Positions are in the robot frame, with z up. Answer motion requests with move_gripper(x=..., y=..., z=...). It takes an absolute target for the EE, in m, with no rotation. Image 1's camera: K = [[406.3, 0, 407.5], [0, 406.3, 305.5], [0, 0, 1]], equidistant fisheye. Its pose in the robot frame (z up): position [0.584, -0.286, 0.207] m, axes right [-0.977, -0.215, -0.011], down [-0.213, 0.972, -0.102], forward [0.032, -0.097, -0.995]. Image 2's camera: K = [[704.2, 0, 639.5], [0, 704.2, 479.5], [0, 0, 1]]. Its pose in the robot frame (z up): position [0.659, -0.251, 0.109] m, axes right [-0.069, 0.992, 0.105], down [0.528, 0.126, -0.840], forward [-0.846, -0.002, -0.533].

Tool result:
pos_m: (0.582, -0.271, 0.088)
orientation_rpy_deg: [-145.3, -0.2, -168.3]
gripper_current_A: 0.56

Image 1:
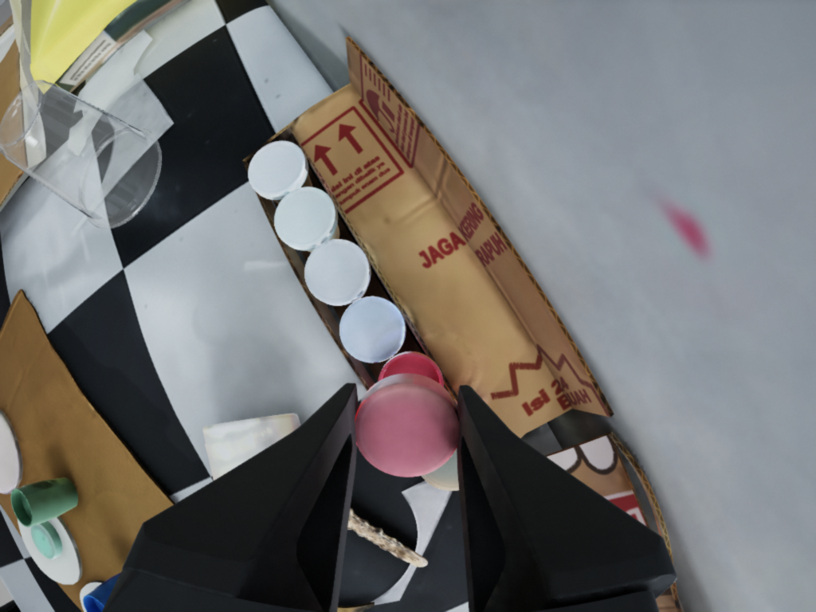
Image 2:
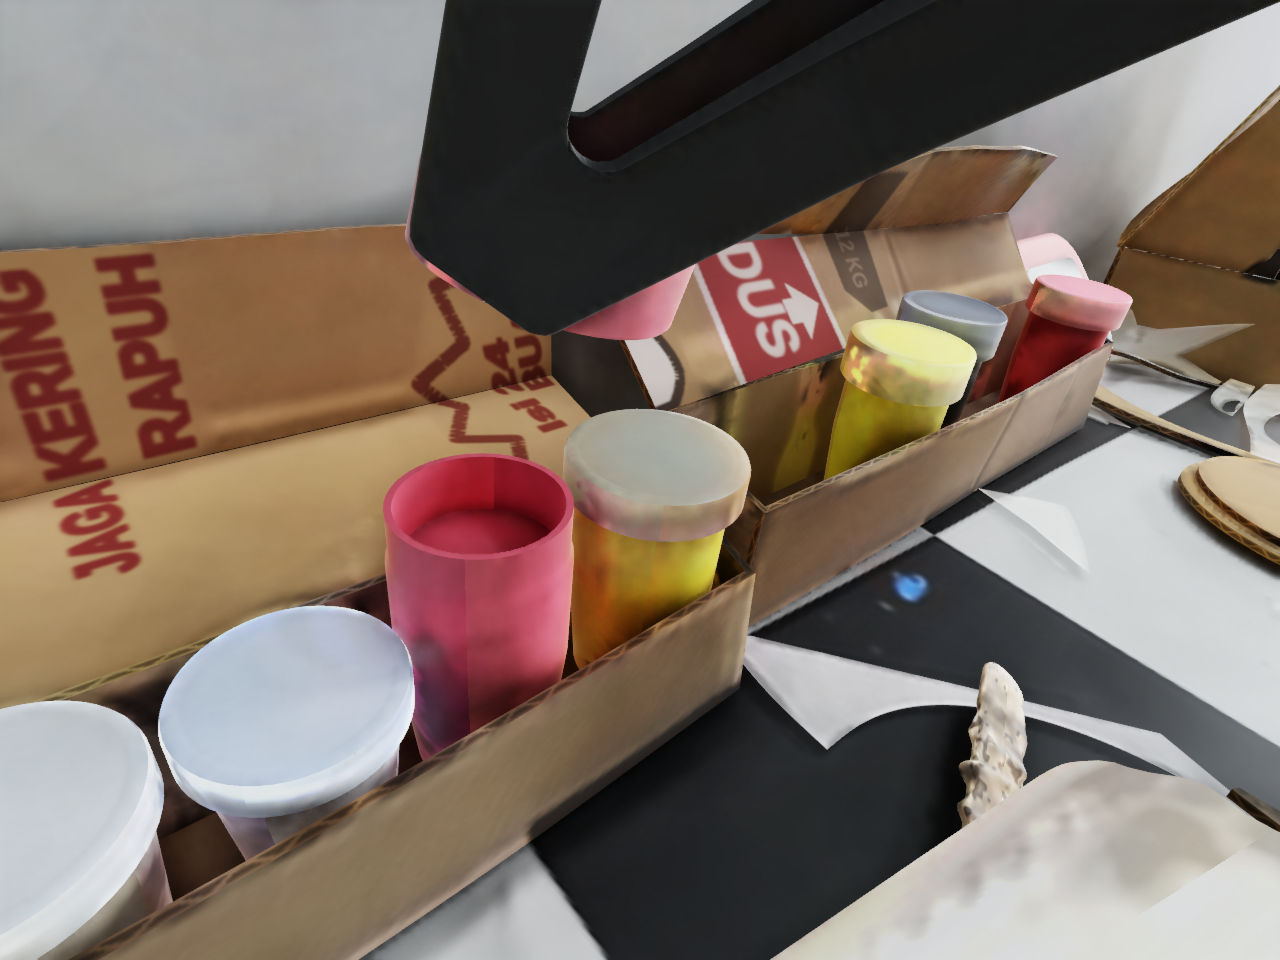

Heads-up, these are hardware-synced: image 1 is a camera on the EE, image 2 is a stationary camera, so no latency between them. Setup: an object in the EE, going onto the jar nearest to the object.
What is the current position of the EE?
(0.582, -0.271, 0.088)

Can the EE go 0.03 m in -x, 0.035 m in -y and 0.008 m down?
move_gripper(x=0.552, y=-0.306, z=0.080)

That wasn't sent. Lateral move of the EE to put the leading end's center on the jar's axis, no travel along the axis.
move_gripper(x=0.583, y=-0.278, z=0.088)
